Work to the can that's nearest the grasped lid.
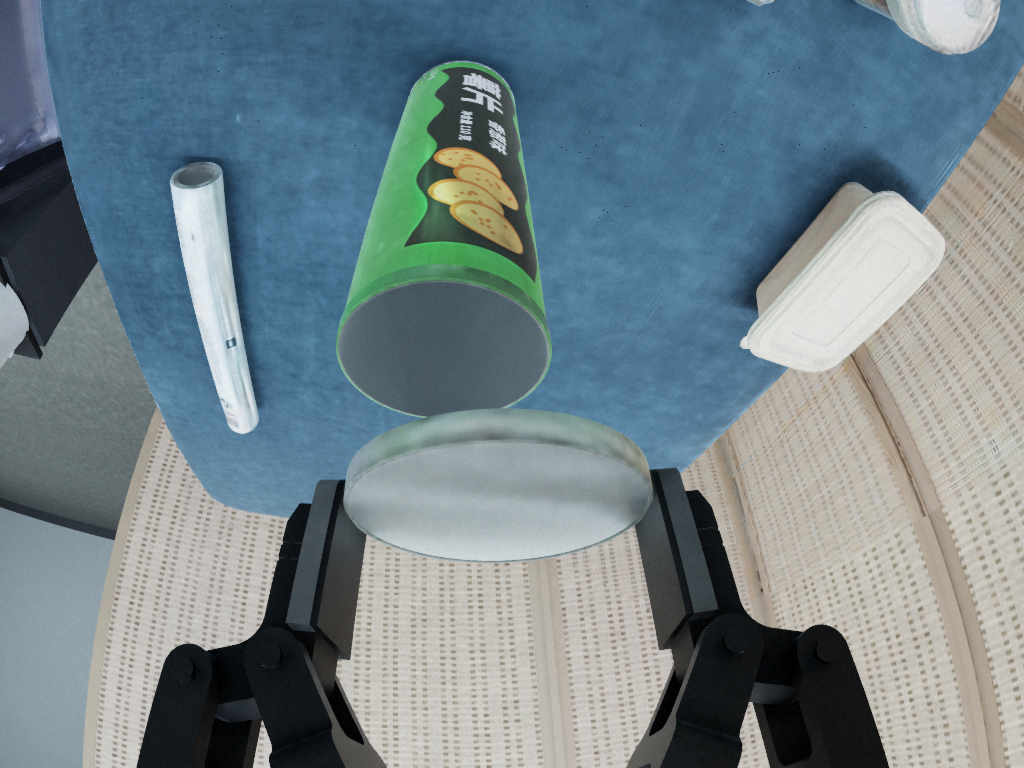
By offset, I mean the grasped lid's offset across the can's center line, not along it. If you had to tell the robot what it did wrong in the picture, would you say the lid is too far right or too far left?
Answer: I'd say it's too far right.
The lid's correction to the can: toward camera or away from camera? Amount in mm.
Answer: Away from camera, 14 mm.
